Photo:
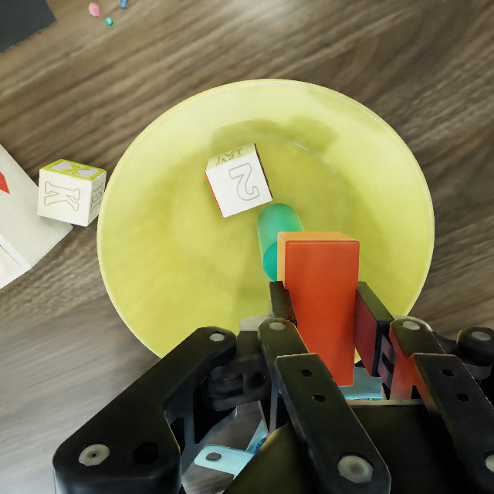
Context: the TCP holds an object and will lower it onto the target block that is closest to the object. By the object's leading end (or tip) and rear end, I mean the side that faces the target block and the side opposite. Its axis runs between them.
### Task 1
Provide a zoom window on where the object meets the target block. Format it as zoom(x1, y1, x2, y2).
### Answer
zoom(250, 210, 430, 390)
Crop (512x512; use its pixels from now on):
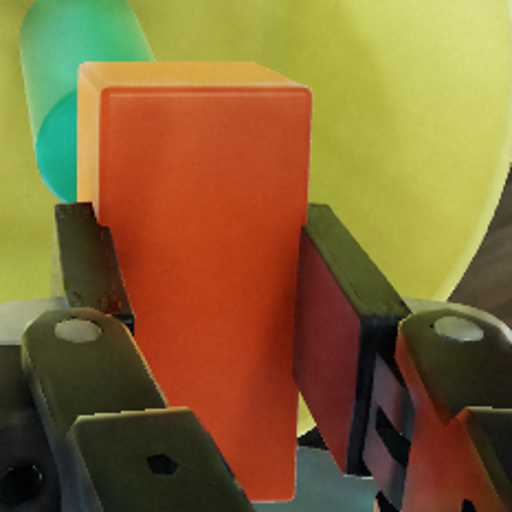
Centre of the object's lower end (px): (163, 243)
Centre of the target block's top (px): (111, 151)
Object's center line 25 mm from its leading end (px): (193, 291)
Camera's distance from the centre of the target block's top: 21.6 cm
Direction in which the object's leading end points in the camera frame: [-0.02, -0.15, 0.99]
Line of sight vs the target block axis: 27°
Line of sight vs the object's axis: 18°
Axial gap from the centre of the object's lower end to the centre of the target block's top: 31.3 mm
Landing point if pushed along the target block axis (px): (135, 159)
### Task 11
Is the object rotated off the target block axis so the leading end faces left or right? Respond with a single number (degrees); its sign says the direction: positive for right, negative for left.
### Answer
-4
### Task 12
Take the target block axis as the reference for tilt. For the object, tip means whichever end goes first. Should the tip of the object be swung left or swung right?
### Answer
It should be swung right.
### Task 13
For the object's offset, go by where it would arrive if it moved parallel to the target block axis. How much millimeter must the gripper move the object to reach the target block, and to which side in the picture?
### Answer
3.9 mm to the left
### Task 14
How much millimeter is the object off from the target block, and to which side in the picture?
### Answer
3.9 mm to the right
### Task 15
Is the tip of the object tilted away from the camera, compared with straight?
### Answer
Yes
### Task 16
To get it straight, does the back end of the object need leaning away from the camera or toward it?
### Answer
Away from the camera
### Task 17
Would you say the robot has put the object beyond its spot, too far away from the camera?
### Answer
Yes
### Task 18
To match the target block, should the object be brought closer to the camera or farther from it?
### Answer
Closer
